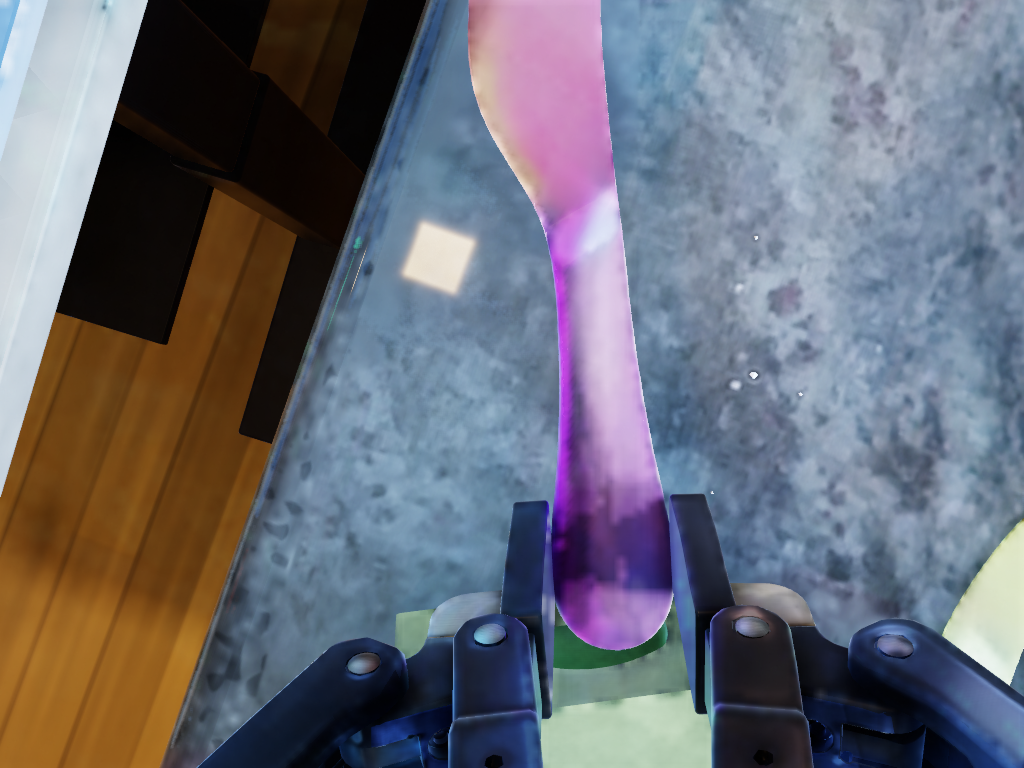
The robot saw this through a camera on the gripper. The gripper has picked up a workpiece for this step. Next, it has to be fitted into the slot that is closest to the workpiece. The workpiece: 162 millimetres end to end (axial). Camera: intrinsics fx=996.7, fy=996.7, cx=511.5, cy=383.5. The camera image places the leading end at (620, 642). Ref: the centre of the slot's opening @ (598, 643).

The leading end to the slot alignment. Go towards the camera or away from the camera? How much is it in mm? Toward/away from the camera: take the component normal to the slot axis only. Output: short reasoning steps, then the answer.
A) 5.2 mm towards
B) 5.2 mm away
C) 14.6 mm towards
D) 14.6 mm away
Leading end at (620, 642), slot at (598, 643)
Gap along the axis ≈ 4.9 mm
Pushed straight in, it lands at (622, 660)
Its miss has a component of 18.7 px towards the camera
Scale that way ≈ 3.63 px/mm
Offset = 18.7 / 3.63 = 5.2 mm
Answer: B

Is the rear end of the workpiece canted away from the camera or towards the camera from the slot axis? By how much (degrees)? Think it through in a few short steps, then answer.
If it were straight, the workpiece would be seen about 45° from end-on
It's seen about 59° from end-on
Its rear end leans 59 - 45 = 14° away from the camera, so its leading end points towards the camera
Answer: 14 degrees away

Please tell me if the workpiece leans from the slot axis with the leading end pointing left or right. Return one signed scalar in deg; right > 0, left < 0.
0

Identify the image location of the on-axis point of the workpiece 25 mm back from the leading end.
(610, 527)

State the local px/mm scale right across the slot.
4.9

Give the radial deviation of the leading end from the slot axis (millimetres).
6.9
